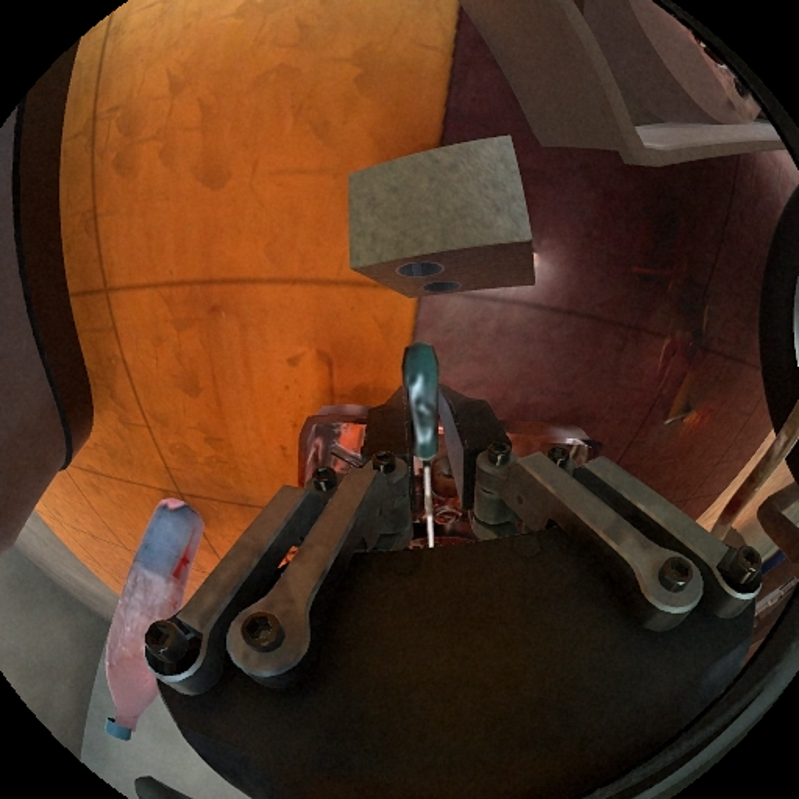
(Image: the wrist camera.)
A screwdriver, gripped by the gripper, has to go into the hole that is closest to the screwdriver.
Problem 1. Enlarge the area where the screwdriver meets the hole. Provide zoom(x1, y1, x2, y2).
zoom(230, 200, 560, 530)
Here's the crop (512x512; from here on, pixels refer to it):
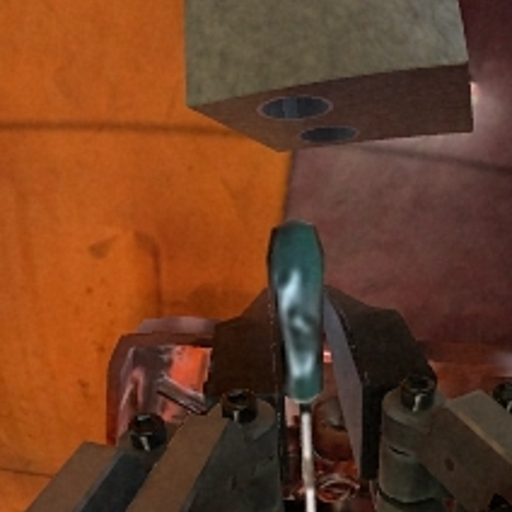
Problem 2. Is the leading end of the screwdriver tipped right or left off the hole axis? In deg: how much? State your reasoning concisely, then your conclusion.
Leading end at (293, 216)
50 mm back along its center line: (304, 405)
If it were straight, that would be at (302, 410)
The difference has a component of 2.6 px right
At about 3.78 px/mm, that's 2.6 / 3.78 = 0.7 mm
Its back end leans asin(0.7 / 50) = 1° that way, so its leading end points left
Answer: 1 degree left
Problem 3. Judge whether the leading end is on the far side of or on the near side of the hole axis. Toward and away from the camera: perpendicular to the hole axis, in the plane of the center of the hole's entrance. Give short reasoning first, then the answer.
Leading end at (293, 216), hole at (295, 108)
Gap along the axis ≈ 27.5 mm
Pushed straight in, it lands at (287, 113)
Its miss has a component of 4.4 px to the far side
Scale that way ≈ 1.18 px/mm
Offset = 4.4 / 1.18 = 3.7 mm
Answer: far side
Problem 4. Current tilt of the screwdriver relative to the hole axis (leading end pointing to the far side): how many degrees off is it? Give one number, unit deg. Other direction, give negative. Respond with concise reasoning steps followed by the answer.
If it were straight, the screwdriver would be seen about 84° from end-on
It's seen about 89° from end-on
Its back end leans 89 - 84 = 5° to the far side, so its leading end points to the near side
Answer: -5
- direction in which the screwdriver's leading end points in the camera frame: [-0.07, -0.99, -0.15]
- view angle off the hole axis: 72 degrees
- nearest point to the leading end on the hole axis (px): (301, 214)
